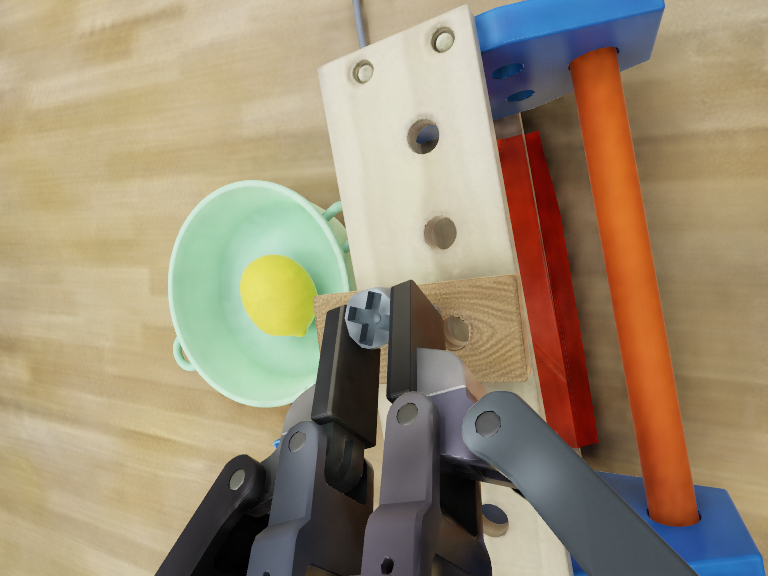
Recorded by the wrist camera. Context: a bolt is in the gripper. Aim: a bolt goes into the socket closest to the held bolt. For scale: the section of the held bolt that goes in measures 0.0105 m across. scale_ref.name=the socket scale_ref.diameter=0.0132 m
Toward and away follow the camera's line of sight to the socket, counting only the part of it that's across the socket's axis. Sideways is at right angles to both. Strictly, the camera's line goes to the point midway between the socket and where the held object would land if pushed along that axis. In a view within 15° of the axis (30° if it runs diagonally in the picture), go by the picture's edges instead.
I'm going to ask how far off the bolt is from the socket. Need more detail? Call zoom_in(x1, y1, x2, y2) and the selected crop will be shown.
zoom_in(370, 250, 500, 380)
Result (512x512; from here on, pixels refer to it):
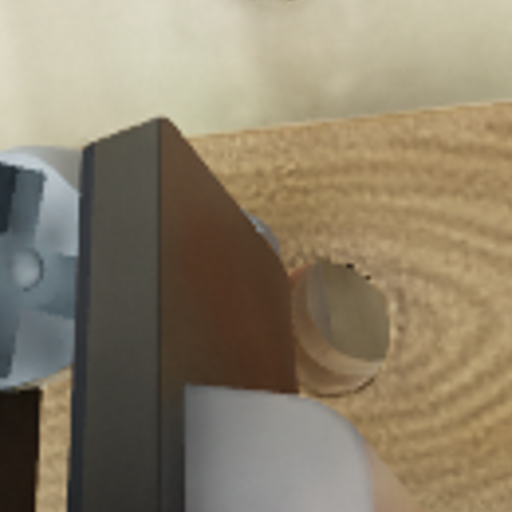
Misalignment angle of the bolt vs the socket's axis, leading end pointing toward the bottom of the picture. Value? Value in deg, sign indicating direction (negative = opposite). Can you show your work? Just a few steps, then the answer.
Leading end at (242, 255)
50 mm back along its center line: (14, 269)
If it were straight, that would be at (24, 343)
The difference has a component of 70.4 px toward the top of the picture
At about 13.41 px/mm, that's 70.4 / 13.41 = 5.2 mm
Its tail end leans asin(5.2 / 50) = 6° that way, so its leading end points toward the bottom of the picture
=> +6
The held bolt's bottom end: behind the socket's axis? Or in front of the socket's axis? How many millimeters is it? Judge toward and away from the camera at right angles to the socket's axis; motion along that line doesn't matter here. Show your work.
Leading end at (242, 255), socket at (324, 328)
Gap along the axis ≈ 3.5 mm
Pushed straight in, it lands at (253, 251)
Its miss has a component of 28.7 px away from the viewer
Scale that way ≈ 9.46 px/mm
Offset = 28.7 / 9.46 = 3.0 mm
=> 3.0 mm behind
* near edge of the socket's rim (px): (382, 300)
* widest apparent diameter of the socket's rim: 135 px
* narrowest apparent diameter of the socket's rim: 126 px
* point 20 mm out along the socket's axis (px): (260, 365)
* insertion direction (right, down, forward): [0.42, -0.08, 0.91]
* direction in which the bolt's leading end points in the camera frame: [0.43, 0.03, 0.90]
